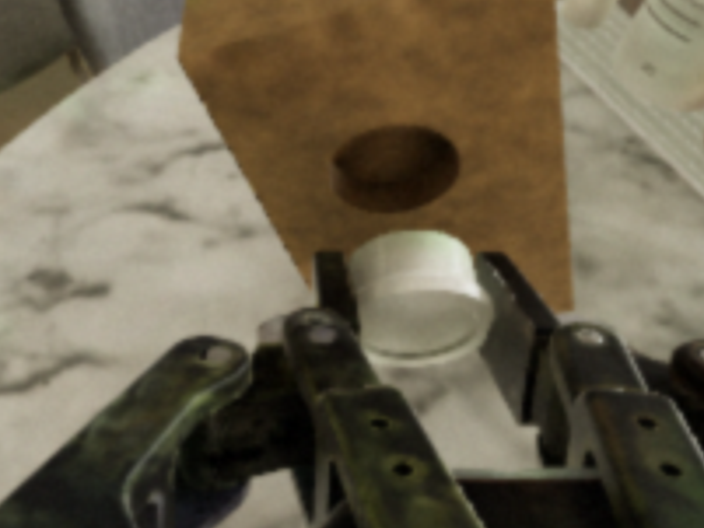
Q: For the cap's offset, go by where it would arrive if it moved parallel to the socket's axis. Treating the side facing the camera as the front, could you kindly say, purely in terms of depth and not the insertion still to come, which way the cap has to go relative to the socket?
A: Toward the front

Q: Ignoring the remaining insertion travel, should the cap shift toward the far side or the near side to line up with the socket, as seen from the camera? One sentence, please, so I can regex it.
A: It should shift toward the near side.

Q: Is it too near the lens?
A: No
